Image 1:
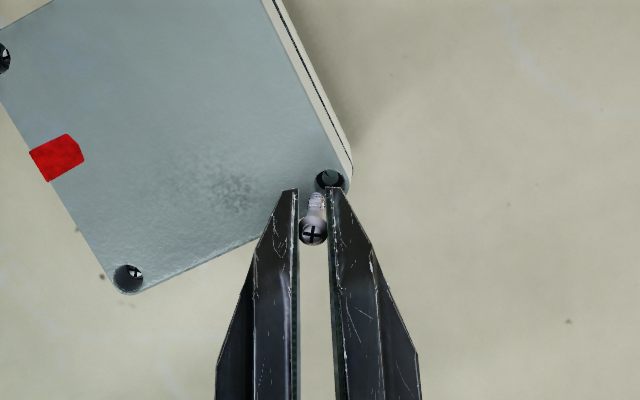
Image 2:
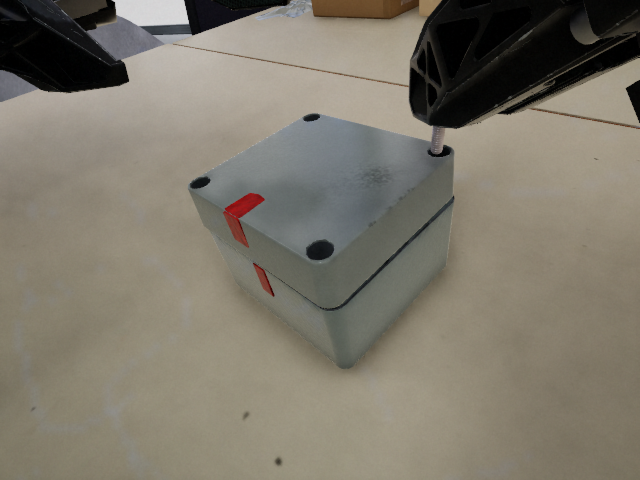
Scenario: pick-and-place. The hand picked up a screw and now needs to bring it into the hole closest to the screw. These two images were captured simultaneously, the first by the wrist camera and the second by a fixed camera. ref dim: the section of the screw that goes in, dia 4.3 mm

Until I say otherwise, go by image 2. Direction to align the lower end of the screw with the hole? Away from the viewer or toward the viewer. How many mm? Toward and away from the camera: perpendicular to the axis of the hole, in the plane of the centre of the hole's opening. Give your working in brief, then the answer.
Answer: Image 2: leading end at [436, 151], hole at [439, 150]
Image 1: leading end at [316, 198], hole at [329, 185]
Let g be the gap along the axis, d the offset away from image 2's camera, and s the offset to the right in image 2
s ≈ -0.9 mm
In image 2 it looks -0.2 mm out along the axis: 0.87 g + 0.5 d = -0.2
In image 1 it looks 4.0 mm out along the axis: 0.24 g - 0.86 d + 0.45 s = 4.0
Solving: g = 2.3 mm, d = -4.5 mm
Answer: 4.5 mm away
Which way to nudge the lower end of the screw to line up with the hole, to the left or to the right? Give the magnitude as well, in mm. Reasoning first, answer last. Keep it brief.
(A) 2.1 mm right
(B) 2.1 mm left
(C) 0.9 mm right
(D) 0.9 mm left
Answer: Leading end at [436, 151], hole at [439, 150]
Gap along the axis ≈ 2.3 mm
Pushed straight in, it lands at [436, 157]
Its miss has a component of 2.7 px to the left
Scale that way ≈ 2.89 px/mm
Offset = 2.7 / 2.89 = 0.9 mm
Answer: C
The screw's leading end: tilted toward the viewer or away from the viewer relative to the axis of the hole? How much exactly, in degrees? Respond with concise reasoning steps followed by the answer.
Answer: Leading end at [436, 151]
10 mm back along its center line: [439, 126]
If it were straight, that would be at [437, 125]
The difference has a component of 0.9 px toward the viewer
At about 1.38 px/mm, that's 0.9 / 1.38 = 0.7 mm
Its rear end leans asin(0.7 / 10) = 4° that way, so its leading end points away from the viewer
Answer: 4 degrees away
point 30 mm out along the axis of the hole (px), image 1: [325, 217]
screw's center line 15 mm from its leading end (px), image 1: [314, 219]
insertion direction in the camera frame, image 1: [0.04, -0.26, 0.96]
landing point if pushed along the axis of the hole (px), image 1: [317, 196]
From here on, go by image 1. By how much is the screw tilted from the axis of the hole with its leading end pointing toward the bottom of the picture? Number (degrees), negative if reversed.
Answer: -5
